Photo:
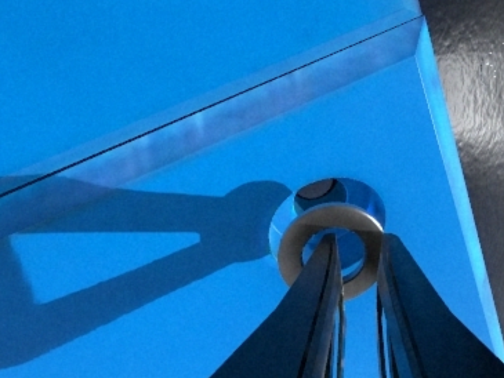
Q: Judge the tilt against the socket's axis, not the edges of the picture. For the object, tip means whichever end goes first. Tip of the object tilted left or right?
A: Right
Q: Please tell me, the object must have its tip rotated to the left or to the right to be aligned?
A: To the left.
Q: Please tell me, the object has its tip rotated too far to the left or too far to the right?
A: Too far to the right.
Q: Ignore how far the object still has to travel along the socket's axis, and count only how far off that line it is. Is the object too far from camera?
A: No
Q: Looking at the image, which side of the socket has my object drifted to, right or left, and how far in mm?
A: Left, 0.8 mm
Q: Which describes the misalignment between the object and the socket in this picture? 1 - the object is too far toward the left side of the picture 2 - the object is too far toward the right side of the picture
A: 1
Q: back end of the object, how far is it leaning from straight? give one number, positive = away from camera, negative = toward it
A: -10°
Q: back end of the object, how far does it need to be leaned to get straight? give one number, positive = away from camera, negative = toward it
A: +10°
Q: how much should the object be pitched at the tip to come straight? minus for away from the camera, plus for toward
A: +10°
